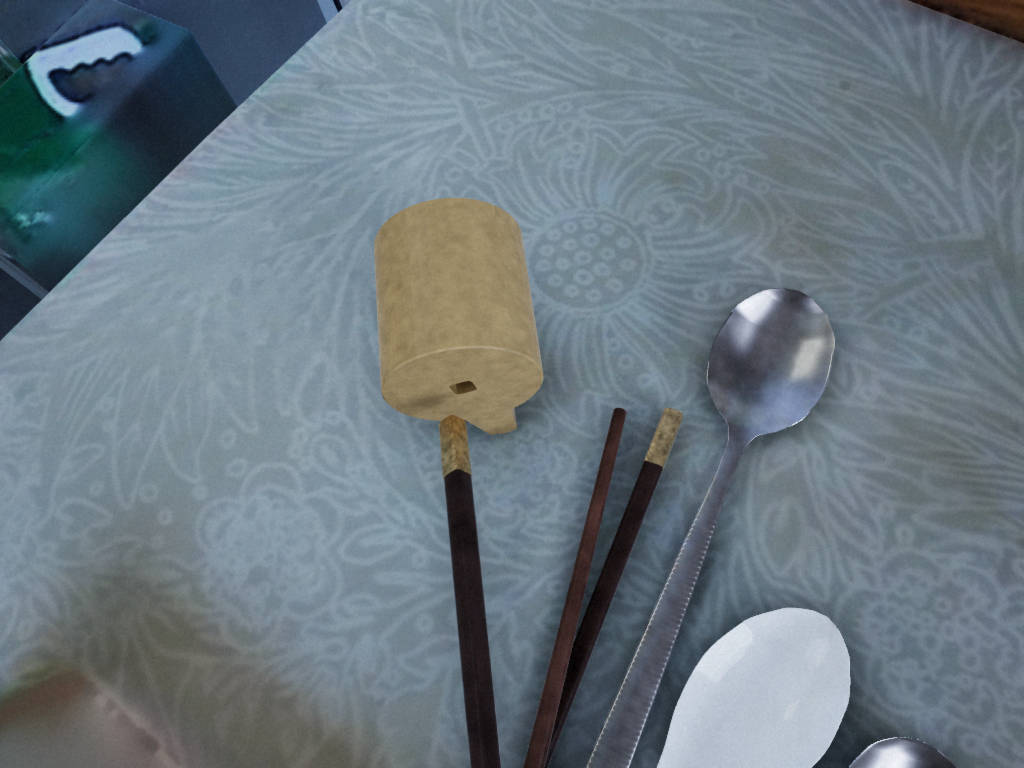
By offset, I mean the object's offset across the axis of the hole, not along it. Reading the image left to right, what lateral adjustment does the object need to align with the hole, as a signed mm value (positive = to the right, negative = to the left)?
+4.6 mm
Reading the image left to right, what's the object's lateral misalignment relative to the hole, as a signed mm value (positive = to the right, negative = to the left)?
-4.6 mm
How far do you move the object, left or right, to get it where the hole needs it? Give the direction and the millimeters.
4.6 mm right
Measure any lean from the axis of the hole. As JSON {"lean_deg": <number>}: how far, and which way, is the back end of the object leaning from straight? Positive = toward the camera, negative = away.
{"lean_deg": 15}
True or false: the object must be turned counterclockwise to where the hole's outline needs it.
False
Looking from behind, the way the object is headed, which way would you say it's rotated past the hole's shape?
Counterclockwise.
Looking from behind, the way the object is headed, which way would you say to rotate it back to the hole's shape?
Clockwise.
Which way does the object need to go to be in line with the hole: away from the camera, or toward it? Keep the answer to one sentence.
It needs to go toward the camera.
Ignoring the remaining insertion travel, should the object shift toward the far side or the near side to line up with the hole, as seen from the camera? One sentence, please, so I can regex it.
It should shift toward the near side.
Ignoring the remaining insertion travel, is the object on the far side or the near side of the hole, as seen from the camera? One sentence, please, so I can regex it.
It is on the far side.
